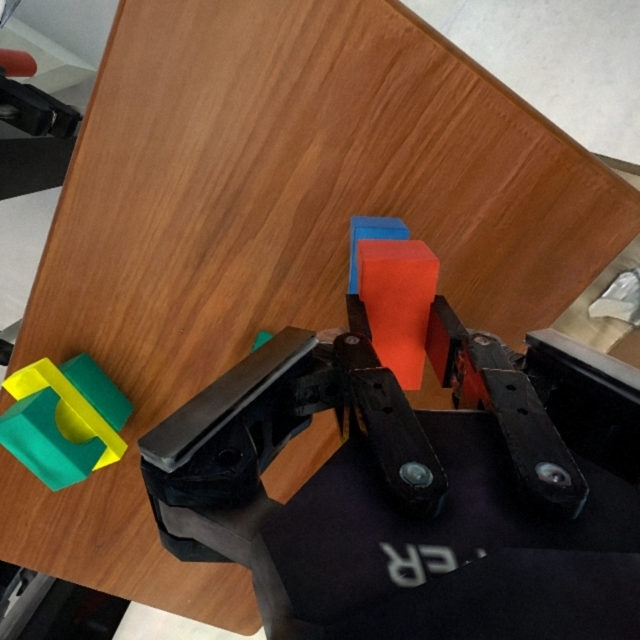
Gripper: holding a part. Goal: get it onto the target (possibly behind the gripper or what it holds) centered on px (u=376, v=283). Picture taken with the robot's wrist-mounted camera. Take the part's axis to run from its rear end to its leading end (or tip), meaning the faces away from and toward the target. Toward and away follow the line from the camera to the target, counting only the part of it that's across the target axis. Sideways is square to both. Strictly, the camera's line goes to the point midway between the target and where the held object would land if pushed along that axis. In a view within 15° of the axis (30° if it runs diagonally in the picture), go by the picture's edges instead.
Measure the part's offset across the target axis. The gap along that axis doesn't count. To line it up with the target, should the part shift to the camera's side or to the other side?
the other side

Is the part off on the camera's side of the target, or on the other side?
the camera's side

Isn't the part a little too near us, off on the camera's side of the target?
Yes
